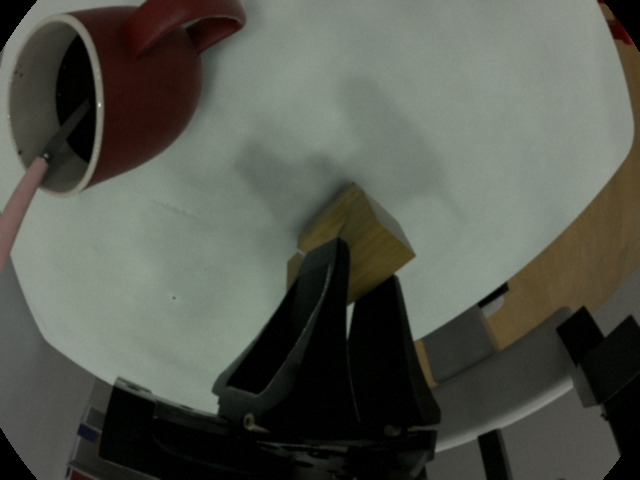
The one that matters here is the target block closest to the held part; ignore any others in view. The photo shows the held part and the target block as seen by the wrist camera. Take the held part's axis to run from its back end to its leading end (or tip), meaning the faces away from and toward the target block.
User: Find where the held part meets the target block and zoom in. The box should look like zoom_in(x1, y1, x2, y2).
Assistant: zoom_in(200, 120, 420, 340)
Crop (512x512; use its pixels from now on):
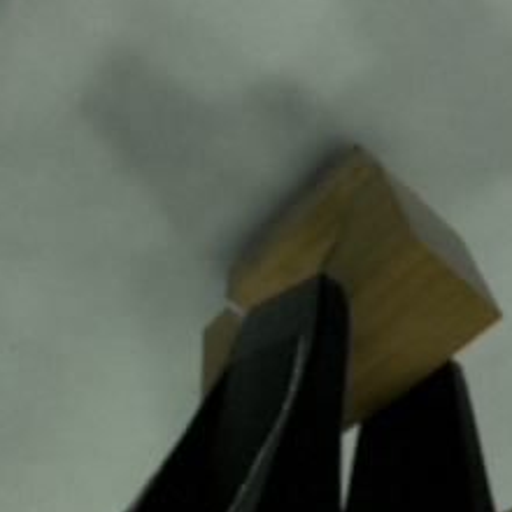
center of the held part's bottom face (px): [329, 285]
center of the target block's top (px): [325, 262]
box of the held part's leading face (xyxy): [201, 161, 462, 379]
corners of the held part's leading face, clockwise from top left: [201, 329], [379, 161], [462, 237], [289, 379]
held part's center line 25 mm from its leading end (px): [346, 363]
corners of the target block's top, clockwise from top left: [222, 298], [362, 161], [433, 223], [293, 344]
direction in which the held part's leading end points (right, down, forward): [-0.08, -0.61, 0.79]
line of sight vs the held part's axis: 40°
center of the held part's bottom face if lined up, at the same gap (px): [333, 329]
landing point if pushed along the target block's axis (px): [320, 220]
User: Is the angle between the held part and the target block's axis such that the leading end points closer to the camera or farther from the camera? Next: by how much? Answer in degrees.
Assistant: closer, 3°
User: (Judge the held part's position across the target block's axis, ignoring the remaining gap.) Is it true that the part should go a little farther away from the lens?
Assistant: Yes
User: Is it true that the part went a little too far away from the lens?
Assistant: No
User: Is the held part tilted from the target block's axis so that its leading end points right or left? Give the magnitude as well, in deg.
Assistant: left, 3°
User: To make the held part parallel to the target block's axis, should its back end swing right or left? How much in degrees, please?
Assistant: left, 3°
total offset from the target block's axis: 14 mm
